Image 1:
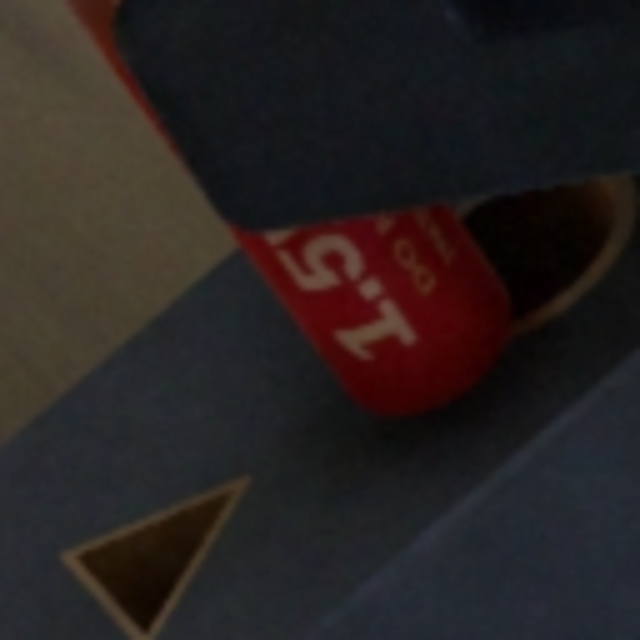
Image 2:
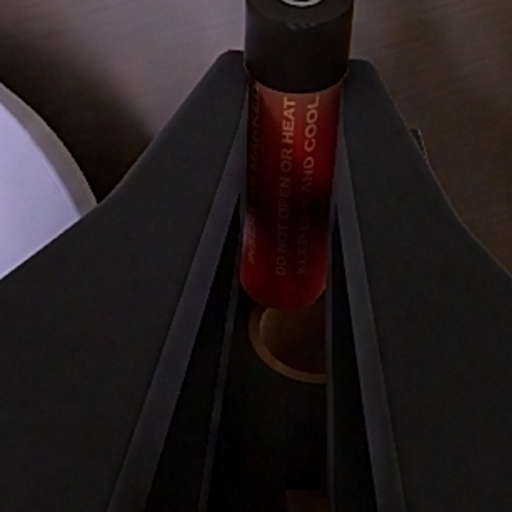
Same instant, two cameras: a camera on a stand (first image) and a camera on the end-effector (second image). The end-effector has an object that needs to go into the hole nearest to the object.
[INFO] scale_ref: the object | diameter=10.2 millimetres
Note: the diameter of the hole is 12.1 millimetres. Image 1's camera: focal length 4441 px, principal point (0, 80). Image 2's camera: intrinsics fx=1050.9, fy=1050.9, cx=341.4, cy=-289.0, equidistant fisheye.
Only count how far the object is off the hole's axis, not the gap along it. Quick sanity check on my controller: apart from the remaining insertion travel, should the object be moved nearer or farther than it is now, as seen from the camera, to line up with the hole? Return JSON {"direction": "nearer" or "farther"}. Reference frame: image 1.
{"direction": "farther"}

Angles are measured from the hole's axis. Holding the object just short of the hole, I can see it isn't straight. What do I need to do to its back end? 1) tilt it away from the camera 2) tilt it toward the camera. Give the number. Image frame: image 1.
1

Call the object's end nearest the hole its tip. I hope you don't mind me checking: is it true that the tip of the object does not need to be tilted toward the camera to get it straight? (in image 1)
No
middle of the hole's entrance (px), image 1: (518, 248)
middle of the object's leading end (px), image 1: (431, 347)
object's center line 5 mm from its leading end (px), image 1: (389, 288)
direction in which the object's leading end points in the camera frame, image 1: [0.50, 0.67, 0.55]
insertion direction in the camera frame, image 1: [0.54, 0.70, 0.46]
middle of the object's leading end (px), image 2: (283, 279)
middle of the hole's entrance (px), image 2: (313, 331)
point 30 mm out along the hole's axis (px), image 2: (361, 150)
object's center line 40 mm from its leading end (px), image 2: (298, 17)
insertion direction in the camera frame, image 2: [-0.17, 0.93, 0.32]
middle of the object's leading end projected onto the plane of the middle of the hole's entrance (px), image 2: (282, 282)
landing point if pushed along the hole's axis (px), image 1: (437, 355)

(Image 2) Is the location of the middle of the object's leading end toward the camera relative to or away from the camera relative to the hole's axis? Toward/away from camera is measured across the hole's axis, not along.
away

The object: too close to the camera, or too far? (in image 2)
Too far
